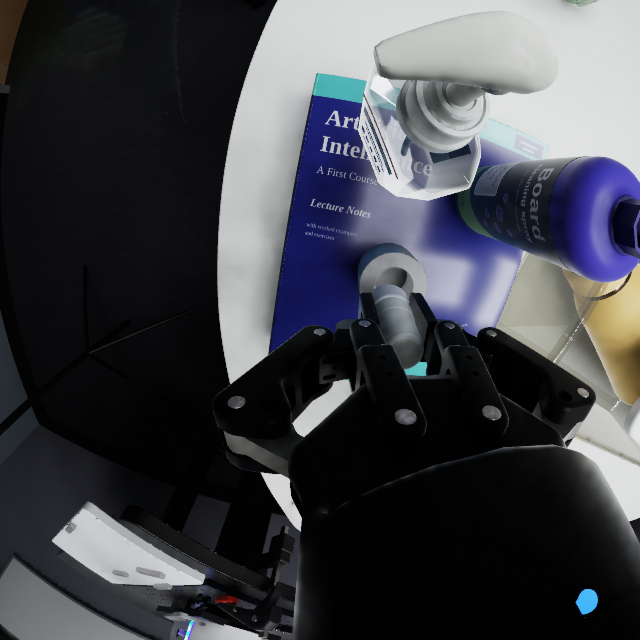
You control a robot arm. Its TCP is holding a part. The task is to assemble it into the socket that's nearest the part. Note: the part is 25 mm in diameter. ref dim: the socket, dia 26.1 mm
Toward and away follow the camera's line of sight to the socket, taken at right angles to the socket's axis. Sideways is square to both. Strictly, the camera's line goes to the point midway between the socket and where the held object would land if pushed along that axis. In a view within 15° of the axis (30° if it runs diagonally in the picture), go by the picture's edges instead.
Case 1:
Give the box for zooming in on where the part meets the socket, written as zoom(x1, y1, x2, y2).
zoom(320, 210, 470, 360)
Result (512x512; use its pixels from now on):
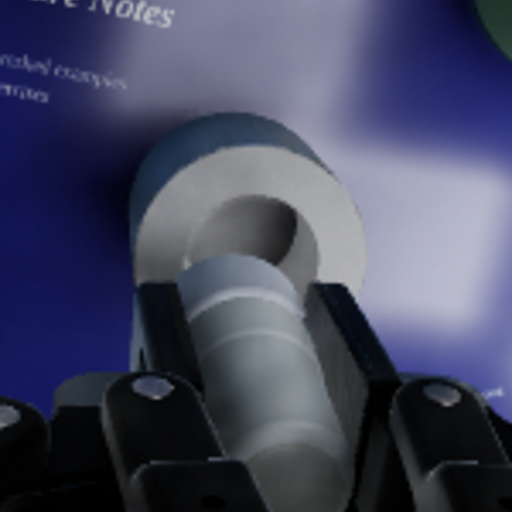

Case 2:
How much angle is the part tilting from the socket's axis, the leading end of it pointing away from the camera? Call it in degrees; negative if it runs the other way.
-5

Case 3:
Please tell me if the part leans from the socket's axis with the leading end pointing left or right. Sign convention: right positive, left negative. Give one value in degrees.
-1

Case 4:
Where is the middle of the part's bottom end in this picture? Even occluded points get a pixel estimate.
(228, 322)

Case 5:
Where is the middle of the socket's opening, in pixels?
(252, 261)

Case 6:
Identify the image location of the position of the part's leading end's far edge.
(249, 383)

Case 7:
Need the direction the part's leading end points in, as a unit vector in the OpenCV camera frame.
[0.04, -0.46, 0.88]

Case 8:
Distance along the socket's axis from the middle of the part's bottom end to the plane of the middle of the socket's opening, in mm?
24.5 mm

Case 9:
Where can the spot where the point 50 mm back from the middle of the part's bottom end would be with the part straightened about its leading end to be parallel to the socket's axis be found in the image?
(267, 464)

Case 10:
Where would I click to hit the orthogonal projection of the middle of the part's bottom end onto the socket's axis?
(270, 306)

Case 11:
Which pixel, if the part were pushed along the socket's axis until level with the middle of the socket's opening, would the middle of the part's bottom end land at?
(214, 275)

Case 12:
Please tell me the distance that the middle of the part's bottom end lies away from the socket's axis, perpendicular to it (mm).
7.6 mm
